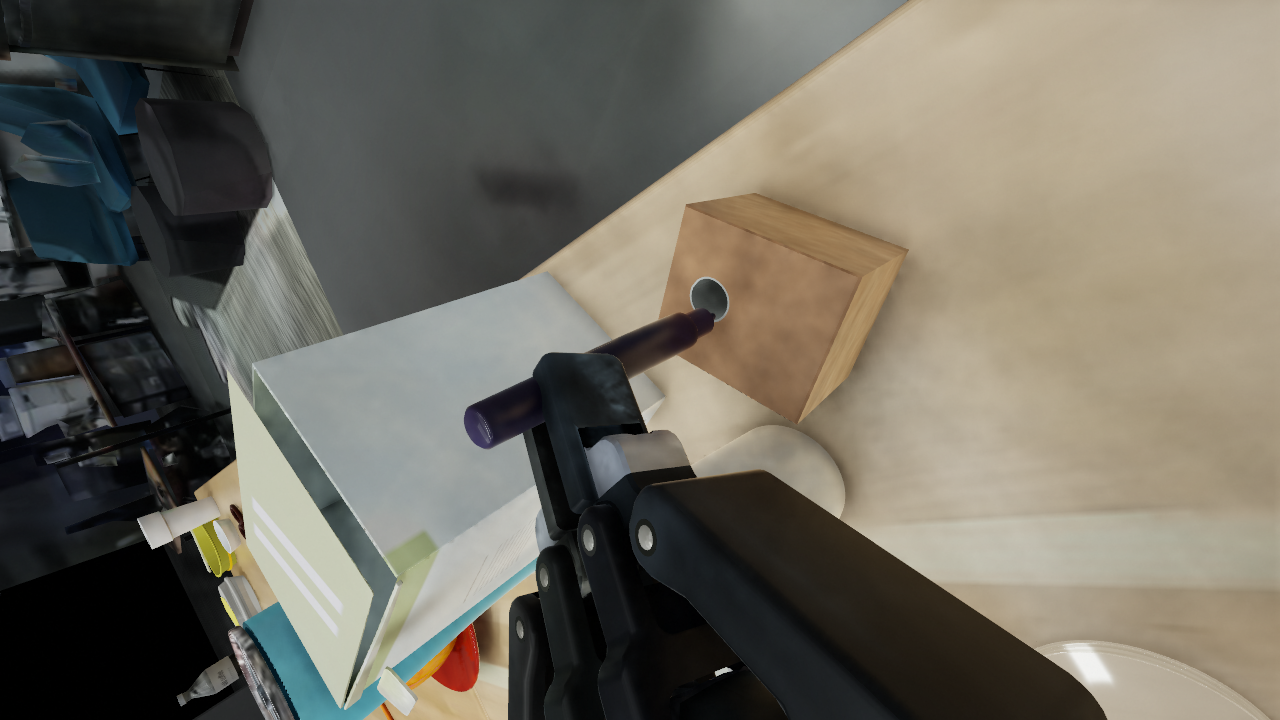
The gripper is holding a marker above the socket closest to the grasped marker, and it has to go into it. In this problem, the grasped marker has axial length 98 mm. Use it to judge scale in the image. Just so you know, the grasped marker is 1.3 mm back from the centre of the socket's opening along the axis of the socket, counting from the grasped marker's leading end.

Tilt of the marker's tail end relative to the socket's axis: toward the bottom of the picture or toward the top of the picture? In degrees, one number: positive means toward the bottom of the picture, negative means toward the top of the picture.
1

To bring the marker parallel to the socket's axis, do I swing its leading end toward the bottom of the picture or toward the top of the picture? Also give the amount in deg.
1 degree down

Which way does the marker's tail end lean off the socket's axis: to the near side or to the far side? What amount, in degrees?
0 degrees

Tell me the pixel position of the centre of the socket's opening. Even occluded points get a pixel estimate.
(709, 299)

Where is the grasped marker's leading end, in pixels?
(713, 315)

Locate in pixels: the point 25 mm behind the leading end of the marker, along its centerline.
(672, 335)

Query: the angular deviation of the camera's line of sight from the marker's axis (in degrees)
35

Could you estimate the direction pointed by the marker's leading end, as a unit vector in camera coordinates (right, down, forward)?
[0.62, -0.31, 0.72]

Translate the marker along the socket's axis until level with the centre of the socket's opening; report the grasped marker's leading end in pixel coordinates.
(715, 314)

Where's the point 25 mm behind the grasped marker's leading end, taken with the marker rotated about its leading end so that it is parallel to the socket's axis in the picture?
(671, 334)
